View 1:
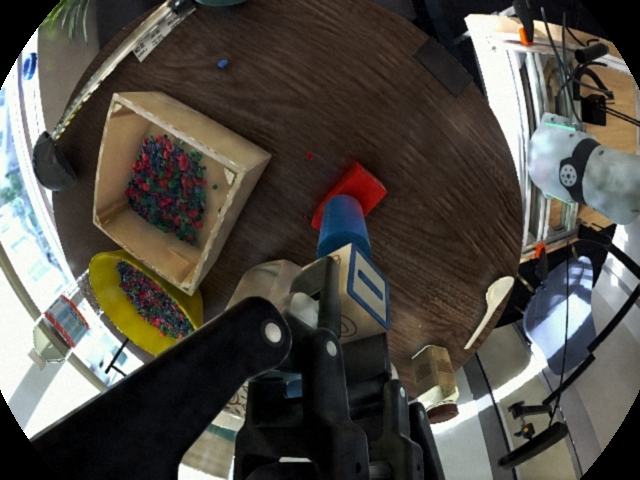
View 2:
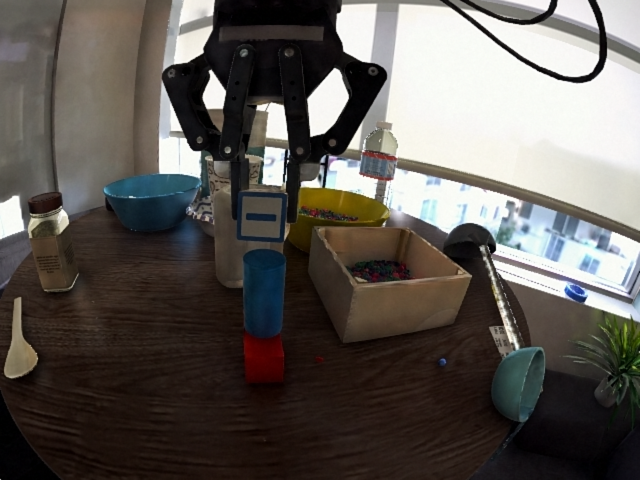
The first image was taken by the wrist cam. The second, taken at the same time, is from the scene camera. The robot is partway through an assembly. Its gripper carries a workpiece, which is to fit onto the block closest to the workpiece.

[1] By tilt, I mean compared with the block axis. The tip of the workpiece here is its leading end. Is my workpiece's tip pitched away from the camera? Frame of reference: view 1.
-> No.
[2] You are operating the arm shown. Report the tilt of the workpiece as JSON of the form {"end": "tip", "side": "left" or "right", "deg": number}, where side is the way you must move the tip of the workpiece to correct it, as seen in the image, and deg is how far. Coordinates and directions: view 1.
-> {"end": "tip", "side": "left", "deg": 6}
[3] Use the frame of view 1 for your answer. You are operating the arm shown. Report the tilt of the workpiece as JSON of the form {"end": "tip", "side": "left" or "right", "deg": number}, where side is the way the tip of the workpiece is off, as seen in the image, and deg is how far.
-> {"end": "tip", "side": "right", "deg": 6}
